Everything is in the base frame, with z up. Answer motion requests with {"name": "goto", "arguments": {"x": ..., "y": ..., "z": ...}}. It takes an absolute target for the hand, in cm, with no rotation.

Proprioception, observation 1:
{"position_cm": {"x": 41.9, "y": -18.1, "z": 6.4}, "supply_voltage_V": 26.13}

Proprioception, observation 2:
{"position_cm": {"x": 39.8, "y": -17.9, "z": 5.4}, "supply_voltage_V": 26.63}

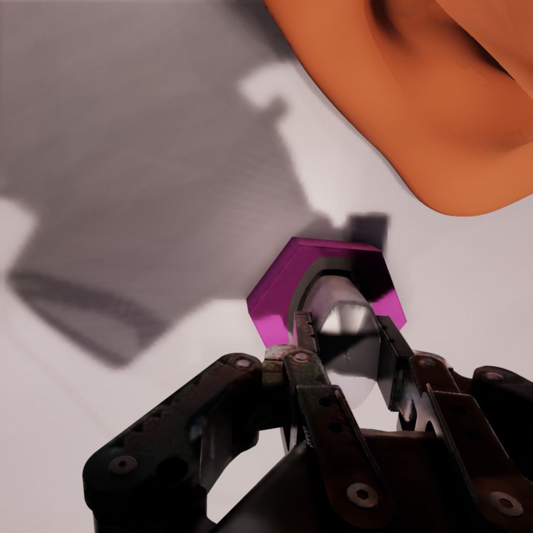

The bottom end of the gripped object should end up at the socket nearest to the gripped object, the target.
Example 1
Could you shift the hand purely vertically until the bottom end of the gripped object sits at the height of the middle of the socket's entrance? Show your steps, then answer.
Now at {"x": 39.8, "y": -17.9, "z": 5.4}
Move by {"x": 0.0, "y": 0.0, "z": -0.7}
x: 39.8 + 0.0 = 39.8
y: -17.9 + 0.0 = -17.9
z: 5.4 - 0.7 = 4.7
Final answer: {"name": "goto", "arguments": {"x": 39.8, "y": -17.9, "z": 4.7}}

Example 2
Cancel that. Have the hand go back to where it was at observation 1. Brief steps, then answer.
Now at {"x": 39.8, "y": -17.9, "z": 5.4}
Move by {"x": 2.1, "y": -0.2, "z": 1.0}
x: 39.8 + 2.1 = 41.9
y: -17.9 - 0.2 = -18.1
z: 5.4 + 1.0 = 6.4
Final answer: {"name": "goto", "arguments": {"x": 41.9, "y": -18.1, "z": 6.4}}

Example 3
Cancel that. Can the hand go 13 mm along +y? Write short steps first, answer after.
Now at {"x": 39.8, "y": -17.9, "z": 5.4}
Move by {"x": 0.0, "y": 1.3, "z": 0.0}
x: 39.8 + 0.0 = 39.8
y: -17.9 + 1.3 = -16.6
z: 5.4 + 0.0 = 5.4
Final answer: {"name": "goto", "arguments": {"x": 39.8, "y": -16.6, "z": 5.4}}

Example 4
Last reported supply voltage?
26.63 V
